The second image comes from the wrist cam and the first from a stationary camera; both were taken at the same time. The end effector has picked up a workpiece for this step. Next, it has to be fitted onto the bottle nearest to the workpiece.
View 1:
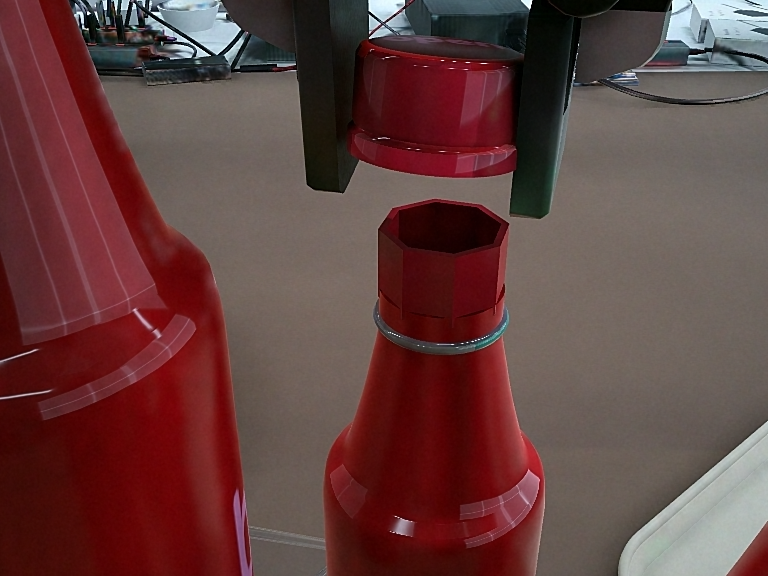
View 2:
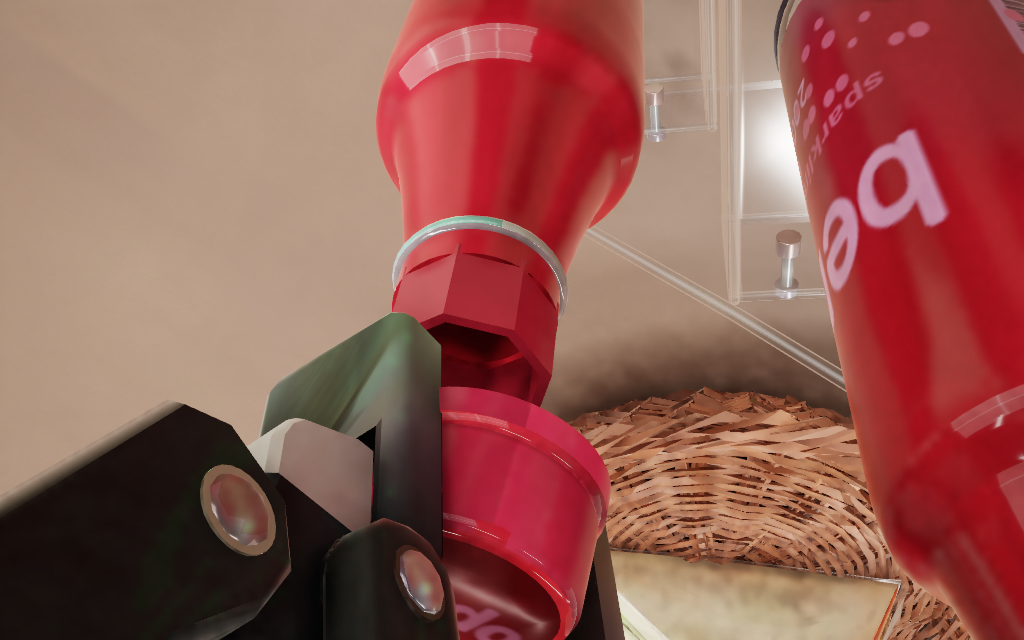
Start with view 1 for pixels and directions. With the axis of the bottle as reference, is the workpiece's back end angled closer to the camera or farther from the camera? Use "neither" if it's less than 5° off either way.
Farther

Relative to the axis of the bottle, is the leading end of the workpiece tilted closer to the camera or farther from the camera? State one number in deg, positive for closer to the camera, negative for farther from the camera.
7.9

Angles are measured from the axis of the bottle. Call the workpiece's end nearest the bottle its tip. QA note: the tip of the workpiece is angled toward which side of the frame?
Left

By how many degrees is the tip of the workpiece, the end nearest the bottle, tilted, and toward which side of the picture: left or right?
3.8° to the left

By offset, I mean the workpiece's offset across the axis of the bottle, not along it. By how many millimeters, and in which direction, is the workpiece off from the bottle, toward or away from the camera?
5.9 mm toward the camera

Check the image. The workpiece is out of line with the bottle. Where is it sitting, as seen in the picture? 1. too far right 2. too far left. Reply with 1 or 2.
2

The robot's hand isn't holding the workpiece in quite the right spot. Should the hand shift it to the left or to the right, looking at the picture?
It should shift it to the right.
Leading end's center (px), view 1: [433, 153]
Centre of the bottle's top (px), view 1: [444, 226]
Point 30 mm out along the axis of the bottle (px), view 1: [451, 62]
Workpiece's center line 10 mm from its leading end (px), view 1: [439, 93]
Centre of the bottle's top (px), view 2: [462, 380]
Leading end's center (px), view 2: [490, 468]
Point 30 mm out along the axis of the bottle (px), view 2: [424, 574]
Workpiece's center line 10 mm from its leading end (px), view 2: [467, 539]
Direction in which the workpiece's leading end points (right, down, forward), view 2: [0.25, -0.70, 0.68]
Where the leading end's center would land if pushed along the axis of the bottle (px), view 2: [505, 370]
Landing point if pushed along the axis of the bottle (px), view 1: [430, 240]
